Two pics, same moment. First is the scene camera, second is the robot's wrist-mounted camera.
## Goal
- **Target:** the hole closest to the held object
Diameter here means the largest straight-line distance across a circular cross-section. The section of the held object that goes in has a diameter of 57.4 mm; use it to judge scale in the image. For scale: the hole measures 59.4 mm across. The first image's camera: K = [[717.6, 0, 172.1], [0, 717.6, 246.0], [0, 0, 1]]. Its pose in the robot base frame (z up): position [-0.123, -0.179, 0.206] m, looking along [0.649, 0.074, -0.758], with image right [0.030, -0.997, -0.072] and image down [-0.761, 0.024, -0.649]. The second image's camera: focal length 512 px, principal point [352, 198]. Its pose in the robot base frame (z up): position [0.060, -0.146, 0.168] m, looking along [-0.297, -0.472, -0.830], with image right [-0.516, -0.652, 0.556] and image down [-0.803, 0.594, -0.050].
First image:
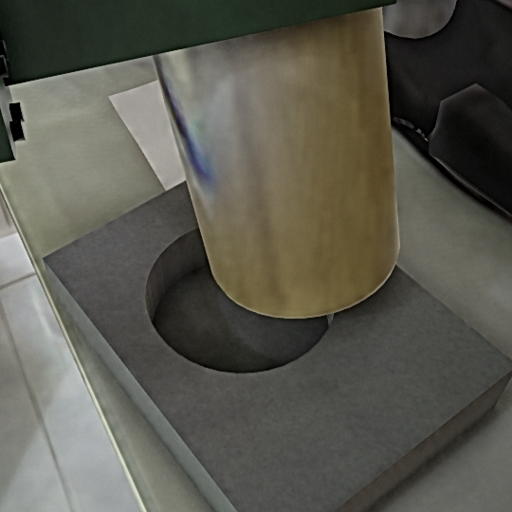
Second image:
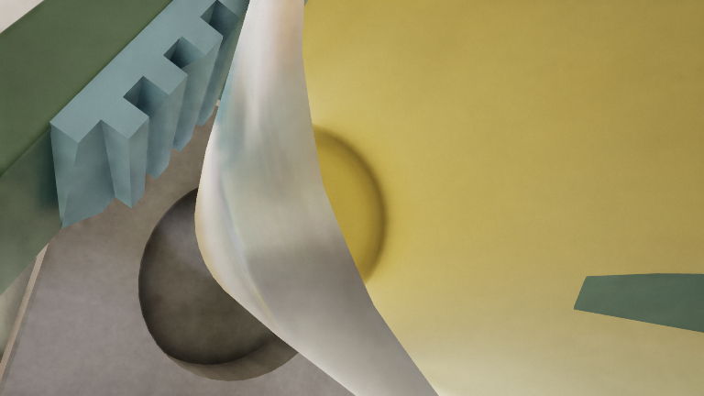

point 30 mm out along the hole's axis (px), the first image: [239, 225]
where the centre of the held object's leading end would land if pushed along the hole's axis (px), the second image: [283, 219]
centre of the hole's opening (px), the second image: [246, 277]
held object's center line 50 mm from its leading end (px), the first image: [280, 114]

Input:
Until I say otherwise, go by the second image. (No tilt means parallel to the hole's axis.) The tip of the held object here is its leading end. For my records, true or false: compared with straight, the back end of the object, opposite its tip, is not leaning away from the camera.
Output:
True
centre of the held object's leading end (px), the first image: [303, 257]
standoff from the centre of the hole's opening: 0.8 cm
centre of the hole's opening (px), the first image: [239, 290]
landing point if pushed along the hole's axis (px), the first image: [301, 273]

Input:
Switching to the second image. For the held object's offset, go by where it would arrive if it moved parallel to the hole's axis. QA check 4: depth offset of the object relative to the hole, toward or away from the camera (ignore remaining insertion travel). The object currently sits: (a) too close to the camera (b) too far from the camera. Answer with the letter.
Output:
b

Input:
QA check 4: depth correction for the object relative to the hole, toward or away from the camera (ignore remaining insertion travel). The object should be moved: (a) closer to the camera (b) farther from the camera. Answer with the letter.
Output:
a
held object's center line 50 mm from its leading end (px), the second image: [351, 203]
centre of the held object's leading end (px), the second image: [295, 218]
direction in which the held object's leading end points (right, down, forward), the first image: [0.23, 0.77, 0.60]
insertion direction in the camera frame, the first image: [0.07, 0.65, 0.76]
